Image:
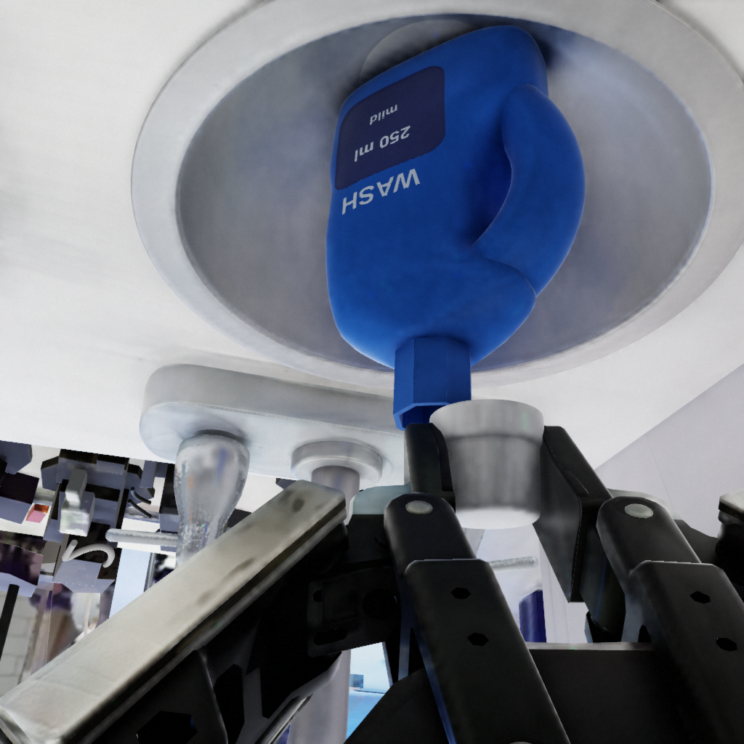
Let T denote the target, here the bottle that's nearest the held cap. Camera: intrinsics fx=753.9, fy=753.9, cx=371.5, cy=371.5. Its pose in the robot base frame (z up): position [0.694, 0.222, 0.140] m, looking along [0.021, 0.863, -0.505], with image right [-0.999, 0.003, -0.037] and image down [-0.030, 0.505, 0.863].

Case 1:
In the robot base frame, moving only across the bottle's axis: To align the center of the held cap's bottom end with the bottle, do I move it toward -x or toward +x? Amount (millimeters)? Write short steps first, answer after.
Move to the right ≈ -12.3 mm, along [-0.99, -0.11, 0.00]
Move further from the camera ≈ 12.6 mm, along [-0.11, 0.99, 0.00]
x: -12.3 × -0.99 + 12.6 × -0.11 = 10.8 mm
=> +x, 10.8 mm
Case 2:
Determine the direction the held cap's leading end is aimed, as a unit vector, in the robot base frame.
[0.01, -0.13, -0.99]
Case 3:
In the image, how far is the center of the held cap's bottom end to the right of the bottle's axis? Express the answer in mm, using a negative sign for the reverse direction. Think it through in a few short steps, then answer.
Leading end at [485, 418], bottle at [433, 420]
Gap along the axis ≈ 5.9 mm
Pushed straight on, it lands at [484, 395]
Its miss has a component of 52.1 px to the right
Scale that way ≈ 4.24 px/mm
Offset = 52.1 / 4.24 = 12.3 mm
=> 12.3
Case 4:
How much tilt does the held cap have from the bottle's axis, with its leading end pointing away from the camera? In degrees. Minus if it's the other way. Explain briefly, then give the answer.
If it were straight, the held cap would be seen about 63° from end-on
It's seen about 71° from end-on
Its back end leans 71 - 63 = 8° further from the camera, so its leading end points nearer to the camera
=> -8
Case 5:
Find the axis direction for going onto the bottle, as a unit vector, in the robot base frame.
[0.00, 0.00, -1.00]
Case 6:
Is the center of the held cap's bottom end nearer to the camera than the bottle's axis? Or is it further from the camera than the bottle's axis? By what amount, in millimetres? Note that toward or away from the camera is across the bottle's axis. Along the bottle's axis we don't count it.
nearer, 12.6 mm
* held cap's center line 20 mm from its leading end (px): [488, 506]
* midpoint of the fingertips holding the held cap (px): [481, 460]
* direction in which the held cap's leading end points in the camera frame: [0.03, -0.92, 0.39]
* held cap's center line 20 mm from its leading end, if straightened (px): [489, 502]
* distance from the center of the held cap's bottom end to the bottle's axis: 17.6 mm
